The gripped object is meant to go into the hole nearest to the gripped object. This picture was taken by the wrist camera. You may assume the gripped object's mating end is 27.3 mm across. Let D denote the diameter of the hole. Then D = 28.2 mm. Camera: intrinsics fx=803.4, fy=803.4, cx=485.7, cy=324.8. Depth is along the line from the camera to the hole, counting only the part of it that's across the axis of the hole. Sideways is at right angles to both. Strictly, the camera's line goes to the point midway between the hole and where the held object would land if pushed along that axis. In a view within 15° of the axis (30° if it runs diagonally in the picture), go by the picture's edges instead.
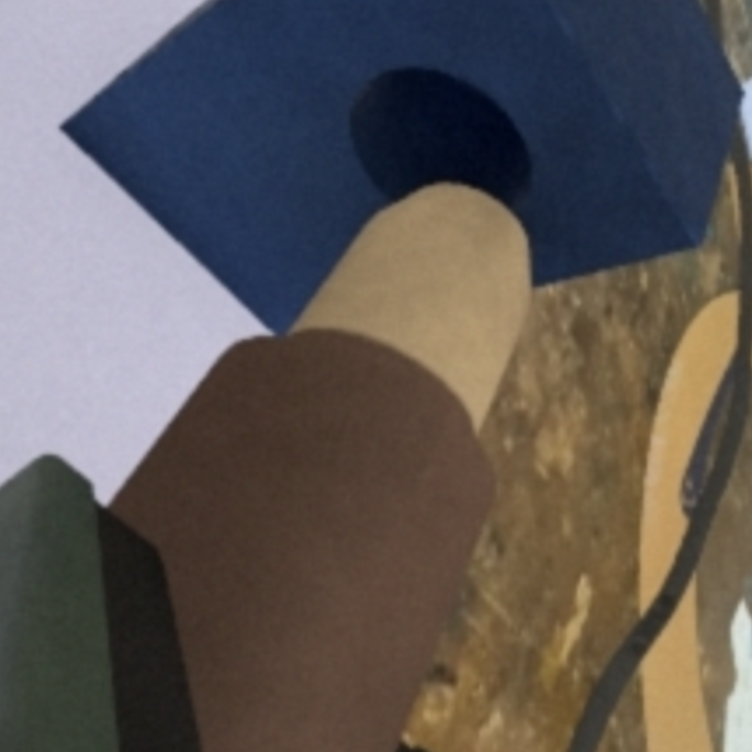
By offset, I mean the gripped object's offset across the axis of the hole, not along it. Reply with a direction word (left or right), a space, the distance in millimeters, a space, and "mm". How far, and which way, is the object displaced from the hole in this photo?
right 9 mm
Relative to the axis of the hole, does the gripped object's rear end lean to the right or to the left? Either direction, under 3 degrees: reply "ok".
ok
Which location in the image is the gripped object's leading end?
[469, 231]
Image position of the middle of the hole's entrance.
[438, 156]
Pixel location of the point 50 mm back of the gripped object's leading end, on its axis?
[287, 560]
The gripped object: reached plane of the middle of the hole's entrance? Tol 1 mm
no
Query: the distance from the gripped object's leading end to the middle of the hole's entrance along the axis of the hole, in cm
1.0 cm
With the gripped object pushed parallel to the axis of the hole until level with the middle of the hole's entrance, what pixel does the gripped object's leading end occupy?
[495, 184]
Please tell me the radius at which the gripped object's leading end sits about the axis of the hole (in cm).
0.9 cm
